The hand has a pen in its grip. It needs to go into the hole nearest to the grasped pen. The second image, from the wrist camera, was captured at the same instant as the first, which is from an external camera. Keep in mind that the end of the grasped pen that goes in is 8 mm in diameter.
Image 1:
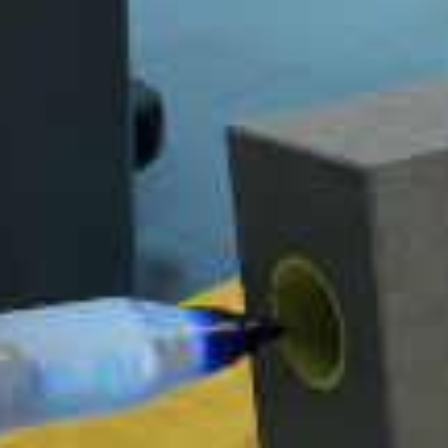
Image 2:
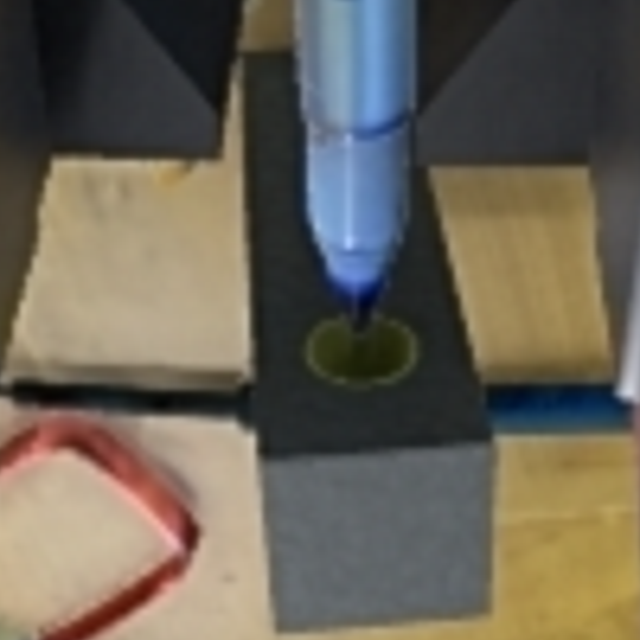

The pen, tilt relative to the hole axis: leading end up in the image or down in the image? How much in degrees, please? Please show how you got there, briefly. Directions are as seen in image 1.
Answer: Leading end at (291, 326)
20 mm back along its center line: (76, 360)
If it were straight, that would be at (78, 382)
The difference has a component of 21.7 px up in the image
At about 12.78 px/mm, that's 21.7 / 12.78 = 1.7 mm
Its tail end leans asin(1.7 / 20) = 5° that way, so its leading end points down in the image
Final answer: down, 5 deg
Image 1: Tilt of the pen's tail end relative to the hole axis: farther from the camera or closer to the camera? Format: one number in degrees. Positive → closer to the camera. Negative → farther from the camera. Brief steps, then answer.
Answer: If it were straight, the pen would be seen about 62° from end-on
It's seen about 60° from end-on
Its tail end leans 62 - 60 = 2° closer to the camera, so its leading end points farther from the camera
Final answer: 2
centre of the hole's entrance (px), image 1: (307, 321)
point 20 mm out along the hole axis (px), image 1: (95, 377)
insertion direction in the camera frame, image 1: [0.94, -0.17, 0.31]
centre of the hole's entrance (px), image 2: (361, 349)
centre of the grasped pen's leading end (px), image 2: (360, 337)
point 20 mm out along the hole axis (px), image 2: (357, 182)
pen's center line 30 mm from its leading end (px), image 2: (358, 90)
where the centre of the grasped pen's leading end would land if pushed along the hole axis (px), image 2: (361, 349)
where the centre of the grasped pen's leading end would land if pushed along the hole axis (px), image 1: (307, 321)
